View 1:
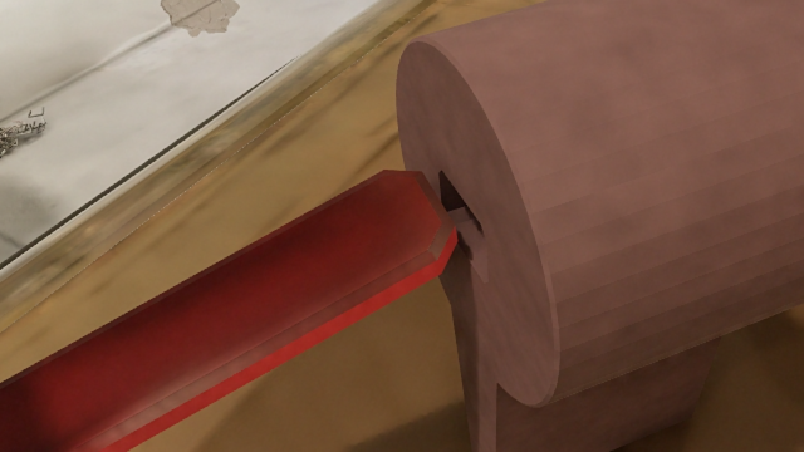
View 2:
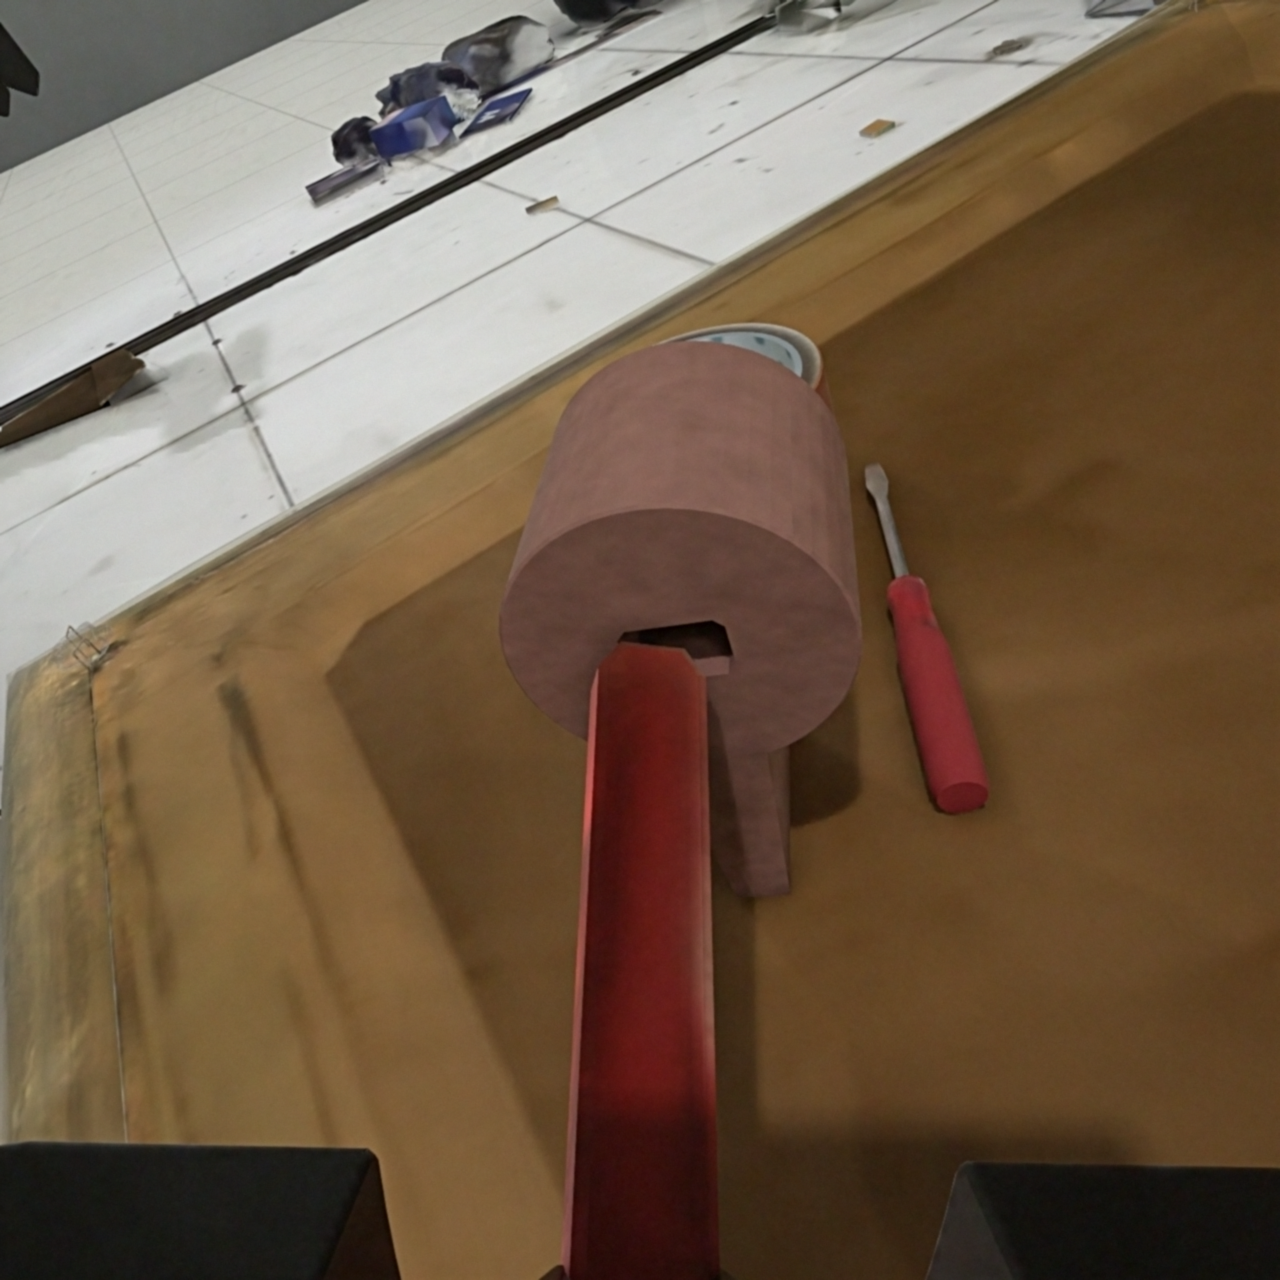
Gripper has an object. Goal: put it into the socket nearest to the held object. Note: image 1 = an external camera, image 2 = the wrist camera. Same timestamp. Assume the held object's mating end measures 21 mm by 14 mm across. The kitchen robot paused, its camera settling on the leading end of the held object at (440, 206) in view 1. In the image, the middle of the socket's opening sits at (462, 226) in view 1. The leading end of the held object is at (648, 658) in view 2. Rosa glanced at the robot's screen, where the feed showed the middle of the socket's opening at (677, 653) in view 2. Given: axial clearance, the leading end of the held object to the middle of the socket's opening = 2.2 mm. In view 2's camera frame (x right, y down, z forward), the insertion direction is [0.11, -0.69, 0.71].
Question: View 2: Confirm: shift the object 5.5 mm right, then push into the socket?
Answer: No. Tilt the object's rear end 5 degrees left and 13 degrees closer to the camera, pivoting on its leading end. Twist it 27 degrees counterclockwise, as seen from its rear end. Then make that move, and push it straight in.
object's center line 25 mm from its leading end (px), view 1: (326, 269)
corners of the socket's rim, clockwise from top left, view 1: (437, 164), (485, 231), (488, 290), (443, 221)
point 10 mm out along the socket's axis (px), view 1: (413, 242)
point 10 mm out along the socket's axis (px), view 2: (672, 690)
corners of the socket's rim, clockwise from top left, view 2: (613, 633), (722, 618), (738, 672), (634, 684)
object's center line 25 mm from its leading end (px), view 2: (645, 774)
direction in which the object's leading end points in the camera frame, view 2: [0.03, -0.84, 0.55]
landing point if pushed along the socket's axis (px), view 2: (649, 650)
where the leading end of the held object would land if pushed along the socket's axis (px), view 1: (451, 203)

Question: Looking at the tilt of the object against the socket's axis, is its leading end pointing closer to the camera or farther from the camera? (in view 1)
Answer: closer

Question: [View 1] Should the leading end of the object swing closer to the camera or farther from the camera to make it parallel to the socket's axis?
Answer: farther

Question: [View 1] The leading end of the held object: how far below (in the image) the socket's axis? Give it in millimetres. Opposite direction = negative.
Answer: -4.8

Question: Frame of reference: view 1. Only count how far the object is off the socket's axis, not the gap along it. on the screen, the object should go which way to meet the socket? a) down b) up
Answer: a
